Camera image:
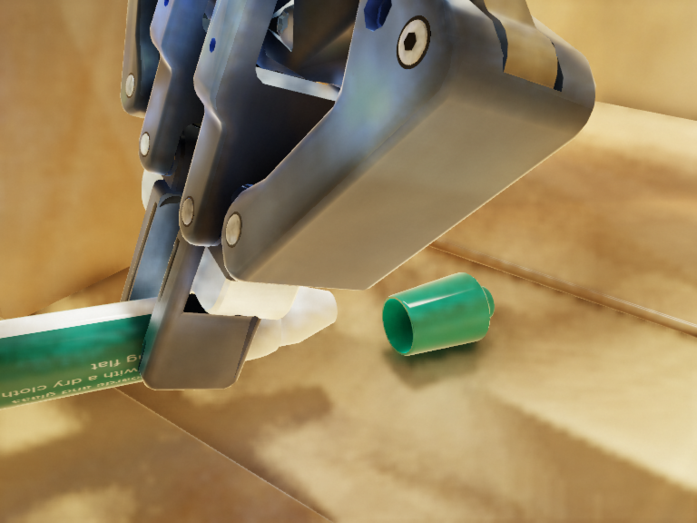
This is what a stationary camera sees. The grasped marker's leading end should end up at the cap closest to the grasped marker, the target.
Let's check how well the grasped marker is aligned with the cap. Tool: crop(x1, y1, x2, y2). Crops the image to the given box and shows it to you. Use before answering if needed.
crop(190, 190, 420, 420)
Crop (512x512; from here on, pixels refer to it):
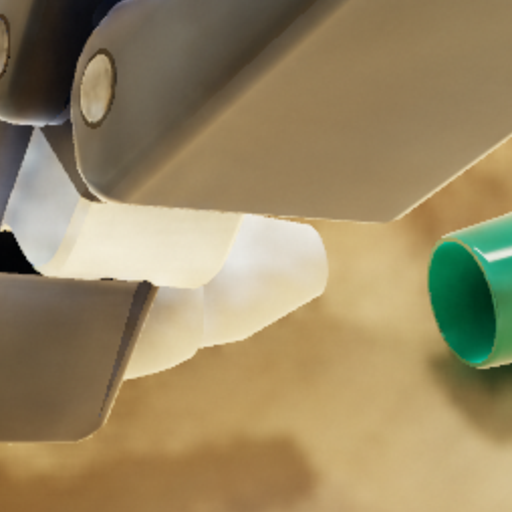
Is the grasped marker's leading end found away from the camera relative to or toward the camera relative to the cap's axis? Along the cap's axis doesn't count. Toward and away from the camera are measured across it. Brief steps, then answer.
Leading end at (311, 260), cap at (461, 302)
Gap along the axis ≈ 18.1 mm
Pushed straight in, it lands at (448, 225)
Its miss has a component of 7.1 px toward the camera
Scale that way ≈ 4.11 px/mm
Offset = 7.1 / 4.11 = 1.7 mm
=> Toward
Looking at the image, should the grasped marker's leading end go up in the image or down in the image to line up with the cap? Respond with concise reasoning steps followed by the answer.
Leading end at (311, 260), cap at (461, 302)
Gap along the axis ≈ 18.1 mm
Pushed straight in, it lands at (448, 225)
Its miss has a component of 77.1 px up in the image
Scale that way ≈ 8.59 px/mm
Offset = 77.1 / 8.59 = 9.0 mm
=> Down
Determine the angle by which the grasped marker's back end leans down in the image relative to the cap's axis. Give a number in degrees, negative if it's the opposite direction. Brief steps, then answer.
Leading end at (311, 260)
10 mm back along its center line: (229, 274)
If it were straight, that would be at (230, 280)
The difference has a component of 5.7 px up in the image
At about 9.17 px/mm, that's 5.7 / 9.17 = 0.6 mm
Its back end leans asin(0.6 / 10) = 3° that way, so its leading end points down in the image
=> -3
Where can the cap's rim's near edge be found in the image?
(492, 295)
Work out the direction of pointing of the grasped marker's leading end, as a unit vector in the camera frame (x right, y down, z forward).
[0.88, -0.13, 0.46]
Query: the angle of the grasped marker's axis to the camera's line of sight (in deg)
64°
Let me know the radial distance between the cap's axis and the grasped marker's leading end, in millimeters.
9.1 mm
